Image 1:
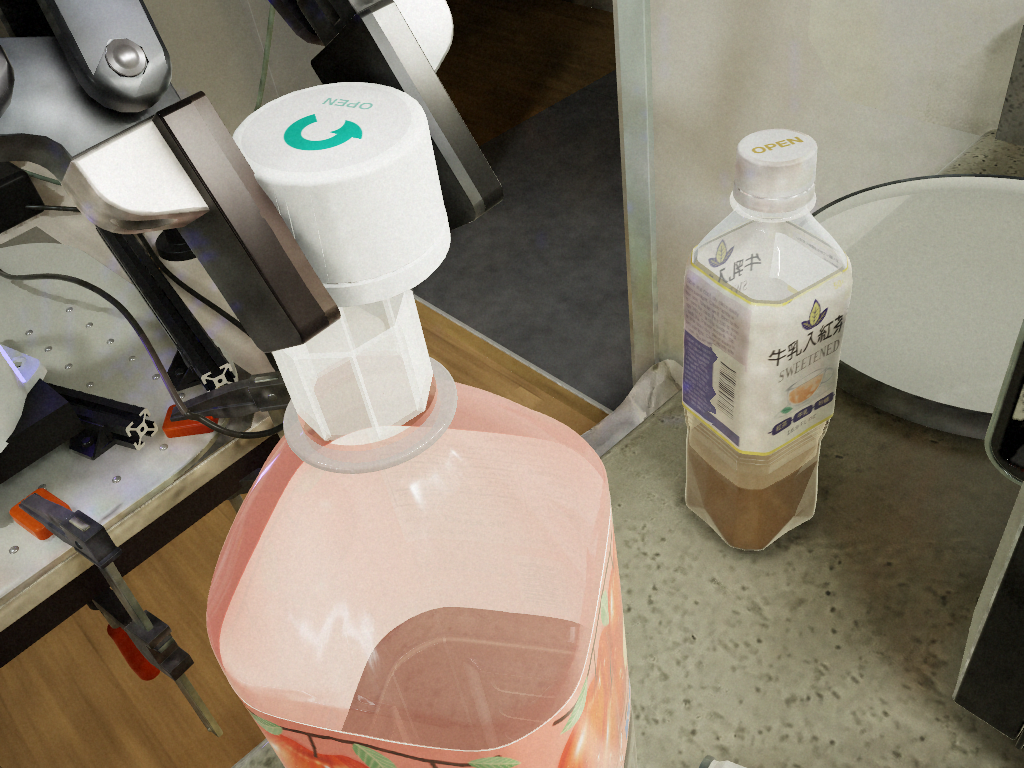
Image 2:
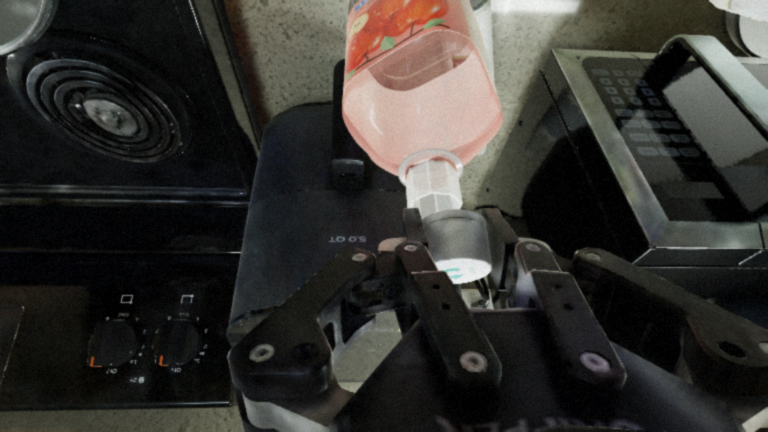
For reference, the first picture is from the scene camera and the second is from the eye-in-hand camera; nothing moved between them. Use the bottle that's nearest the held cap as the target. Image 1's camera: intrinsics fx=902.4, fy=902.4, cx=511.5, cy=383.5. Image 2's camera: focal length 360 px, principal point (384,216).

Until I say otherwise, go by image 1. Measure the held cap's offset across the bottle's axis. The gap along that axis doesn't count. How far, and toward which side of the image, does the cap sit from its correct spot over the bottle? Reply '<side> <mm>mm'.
right 6.3mm
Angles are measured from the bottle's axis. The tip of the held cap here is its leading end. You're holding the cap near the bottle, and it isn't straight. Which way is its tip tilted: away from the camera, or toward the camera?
away
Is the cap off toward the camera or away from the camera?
away from the camera
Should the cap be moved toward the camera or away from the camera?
toward the camera
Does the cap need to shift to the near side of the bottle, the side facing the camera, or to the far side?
near
